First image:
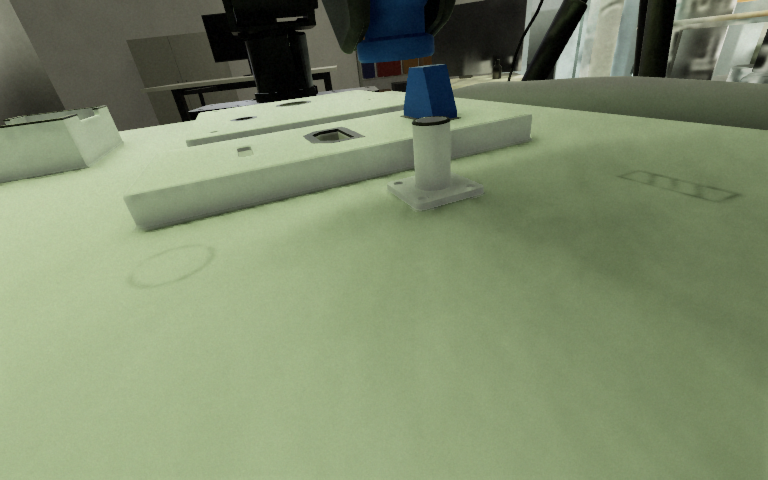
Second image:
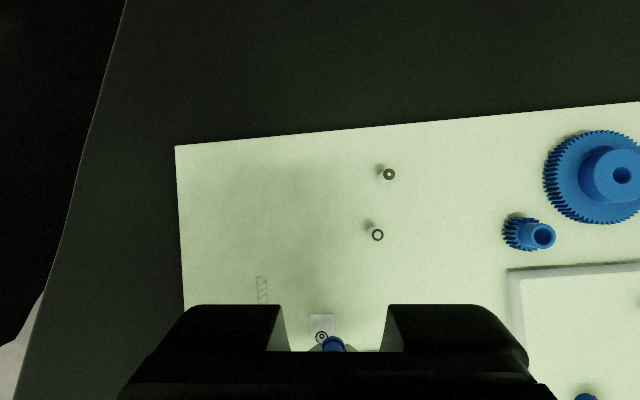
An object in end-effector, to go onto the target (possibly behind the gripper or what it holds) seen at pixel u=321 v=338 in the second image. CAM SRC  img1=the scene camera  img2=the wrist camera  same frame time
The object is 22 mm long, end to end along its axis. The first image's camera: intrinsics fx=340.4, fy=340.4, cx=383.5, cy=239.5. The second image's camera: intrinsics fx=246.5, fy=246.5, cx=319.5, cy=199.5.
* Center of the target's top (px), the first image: (430, 119)
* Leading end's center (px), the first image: (396, 58)
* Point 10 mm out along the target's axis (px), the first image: (429, 68)
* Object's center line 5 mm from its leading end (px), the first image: (394, 28)
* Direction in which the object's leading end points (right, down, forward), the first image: [0.10, 0.86, 0.50]
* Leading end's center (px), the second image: (333, 348)
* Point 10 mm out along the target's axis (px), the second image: (321, 346)
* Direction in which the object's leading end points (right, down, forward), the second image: [0.04, 0.06, 1.00]
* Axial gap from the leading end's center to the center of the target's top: 12.4 mm
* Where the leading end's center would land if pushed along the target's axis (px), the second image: (332, 337)
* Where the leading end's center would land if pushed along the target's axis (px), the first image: (401, 124)
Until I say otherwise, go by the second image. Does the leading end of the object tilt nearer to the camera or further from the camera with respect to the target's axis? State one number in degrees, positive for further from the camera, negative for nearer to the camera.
+1.7
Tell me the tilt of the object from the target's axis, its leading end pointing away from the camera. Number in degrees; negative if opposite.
+1.7
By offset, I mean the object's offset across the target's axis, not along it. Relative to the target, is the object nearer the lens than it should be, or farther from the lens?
Nearer
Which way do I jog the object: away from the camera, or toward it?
away
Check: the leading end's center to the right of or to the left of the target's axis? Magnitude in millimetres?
7.2 mm right
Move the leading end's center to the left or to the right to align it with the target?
Left
